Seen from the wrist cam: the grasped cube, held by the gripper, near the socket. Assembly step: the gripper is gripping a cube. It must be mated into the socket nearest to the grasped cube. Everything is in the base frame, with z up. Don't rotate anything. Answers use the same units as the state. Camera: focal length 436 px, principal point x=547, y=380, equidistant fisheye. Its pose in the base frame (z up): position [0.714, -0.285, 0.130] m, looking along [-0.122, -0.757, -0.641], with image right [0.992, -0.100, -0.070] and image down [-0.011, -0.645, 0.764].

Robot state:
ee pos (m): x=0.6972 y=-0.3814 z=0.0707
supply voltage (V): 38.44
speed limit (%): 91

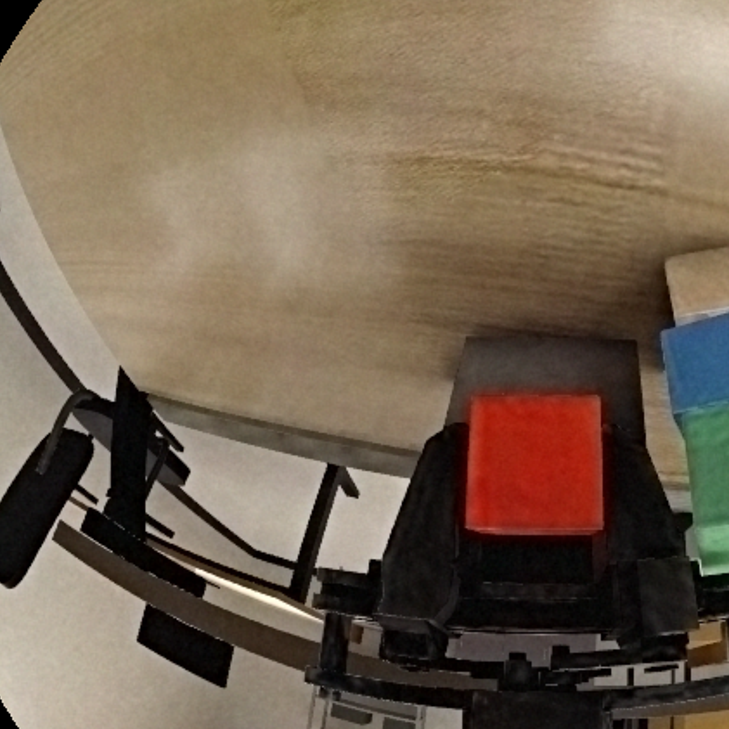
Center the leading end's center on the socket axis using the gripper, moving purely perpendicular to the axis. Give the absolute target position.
x=0.6897 y=-0.3809 z=0.0719
